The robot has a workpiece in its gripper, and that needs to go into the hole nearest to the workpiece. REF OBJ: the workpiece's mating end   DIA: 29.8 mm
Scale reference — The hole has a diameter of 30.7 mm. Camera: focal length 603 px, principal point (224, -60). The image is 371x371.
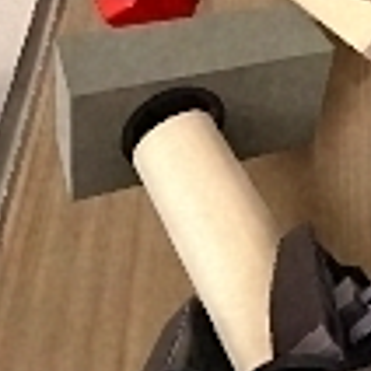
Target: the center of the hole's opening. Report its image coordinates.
(175, 129)
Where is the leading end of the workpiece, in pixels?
(172, 139)
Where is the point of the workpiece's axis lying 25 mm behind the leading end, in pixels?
(208, 203)
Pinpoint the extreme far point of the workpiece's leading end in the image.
(179, 157)
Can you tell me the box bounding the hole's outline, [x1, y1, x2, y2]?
[131, 94, 215, 163]
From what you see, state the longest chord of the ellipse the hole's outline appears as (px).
90
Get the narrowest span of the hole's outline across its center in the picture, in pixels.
60
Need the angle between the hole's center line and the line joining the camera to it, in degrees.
48.3
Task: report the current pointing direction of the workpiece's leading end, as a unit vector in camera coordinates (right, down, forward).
[-0.50, -0.60, 0.62]
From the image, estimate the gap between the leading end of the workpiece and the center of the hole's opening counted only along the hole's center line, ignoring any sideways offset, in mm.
5
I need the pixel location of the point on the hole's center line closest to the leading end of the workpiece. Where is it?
(179, 139)
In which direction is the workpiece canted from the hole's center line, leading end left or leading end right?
Left
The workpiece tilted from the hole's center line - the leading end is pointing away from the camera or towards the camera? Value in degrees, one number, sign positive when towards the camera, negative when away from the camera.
14.6
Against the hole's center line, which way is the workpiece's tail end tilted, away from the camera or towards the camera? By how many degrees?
14.6° away
